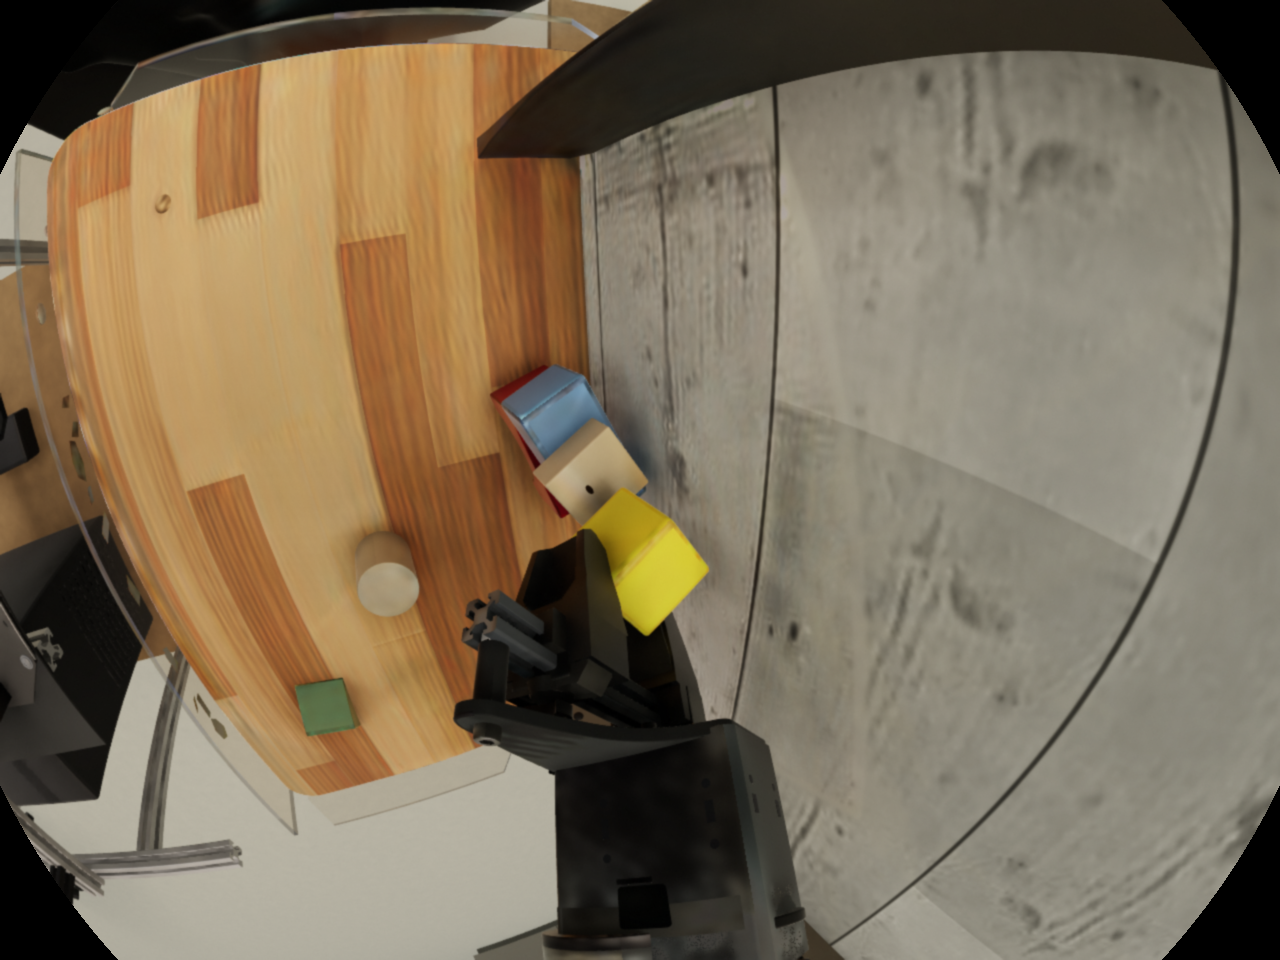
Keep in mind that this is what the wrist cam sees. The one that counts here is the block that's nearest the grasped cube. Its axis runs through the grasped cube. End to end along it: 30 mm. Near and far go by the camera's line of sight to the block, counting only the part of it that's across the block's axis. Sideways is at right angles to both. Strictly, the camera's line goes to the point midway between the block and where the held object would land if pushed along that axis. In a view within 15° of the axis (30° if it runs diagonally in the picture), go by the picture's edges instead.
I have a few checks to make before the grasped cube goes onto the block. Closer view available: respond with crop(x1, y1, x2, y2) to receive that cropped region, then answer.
crop(460, 360, 800, 700)
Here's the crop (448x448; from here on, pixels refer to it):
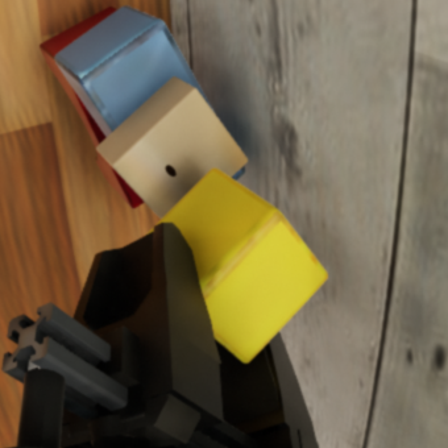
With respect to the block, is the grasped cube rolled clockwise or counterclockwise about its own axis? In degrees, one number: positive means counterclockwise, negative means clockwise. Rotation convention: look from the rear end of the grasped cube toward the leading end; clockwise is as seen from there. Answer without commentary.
1
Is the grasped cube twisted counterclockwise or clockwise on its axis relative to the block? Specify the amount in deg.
Counterclockwise, 1 degree
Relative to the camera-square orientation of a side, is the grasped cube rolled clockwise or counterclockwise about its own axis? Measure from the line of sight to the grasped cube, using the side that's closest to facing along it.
Clockwise
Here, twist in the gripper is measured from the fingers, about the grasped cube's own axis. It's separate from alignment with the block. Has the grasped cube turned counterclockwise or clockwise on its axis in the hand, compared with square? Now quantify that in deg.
Clockwise, 1 degree
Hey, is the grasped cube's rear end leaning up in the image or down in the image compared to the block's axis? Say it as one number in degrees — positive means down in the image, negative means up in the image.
-2
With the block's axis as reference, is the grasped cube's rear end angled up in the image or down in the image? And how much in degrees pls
Up, 2 degrees
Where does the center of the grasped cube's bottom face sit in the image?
[200, 238]
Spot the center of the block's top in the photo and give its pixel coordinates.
[185, 163]
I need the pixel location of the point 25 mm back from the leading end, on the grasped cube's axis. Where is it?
[253, 285]
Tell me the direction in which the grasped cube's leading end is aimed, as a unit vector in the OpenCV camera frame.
[-0.53, -0.33, 0.78]
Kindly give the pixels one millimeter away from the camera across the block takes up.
3.1
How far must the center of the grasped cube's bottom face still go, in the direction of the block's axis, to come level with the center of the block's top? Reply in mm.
14.4 mm
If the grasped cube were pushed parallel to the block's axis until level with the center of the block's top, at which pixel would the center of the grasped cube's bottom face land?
[175, 214]
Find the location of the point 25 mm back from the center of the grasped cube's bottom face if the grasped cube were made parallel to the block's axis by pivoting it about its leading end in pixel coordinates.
[252, 287]
